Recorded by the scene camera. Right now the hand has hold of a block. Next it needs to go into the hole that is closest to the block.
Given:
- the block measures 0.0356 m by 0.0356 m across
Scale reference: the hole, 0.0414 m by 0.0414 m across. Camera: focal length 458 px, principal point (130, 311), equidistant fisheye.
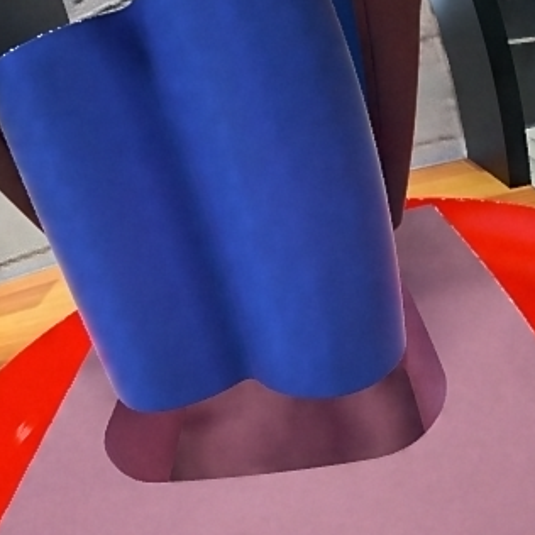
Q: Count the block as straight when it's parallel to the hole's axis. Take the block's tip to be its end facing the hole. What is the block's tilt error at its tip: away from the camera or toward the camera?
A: The tip is off by 6° toward the camera.
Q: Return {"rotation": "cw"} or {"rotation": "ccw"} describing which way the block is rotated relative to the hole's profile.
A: {"rotation": "cw"}
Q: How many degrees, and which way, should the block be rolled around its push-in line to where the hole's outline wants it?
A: 5° counterclockwise.
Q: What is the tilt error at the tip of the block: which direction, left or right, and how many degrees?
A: Left, 2°
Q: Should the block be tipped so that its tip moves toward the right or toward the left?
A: Its tip should move toward the right.
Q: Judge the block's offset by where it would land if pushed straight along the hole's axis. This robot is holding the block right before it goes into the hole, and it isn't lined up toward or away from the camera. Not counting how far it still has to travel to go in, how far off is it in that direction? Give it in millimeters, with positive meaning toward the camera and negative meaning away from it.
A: -2.1 mm
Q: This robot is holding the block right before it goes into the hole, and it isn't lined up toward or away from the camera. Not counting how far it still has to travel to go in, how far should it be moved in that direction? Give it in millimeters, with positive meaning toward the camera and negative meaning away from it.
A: +2.1 mm
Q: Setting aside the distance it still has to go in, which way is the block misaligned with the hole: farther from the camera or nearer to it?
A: Farther
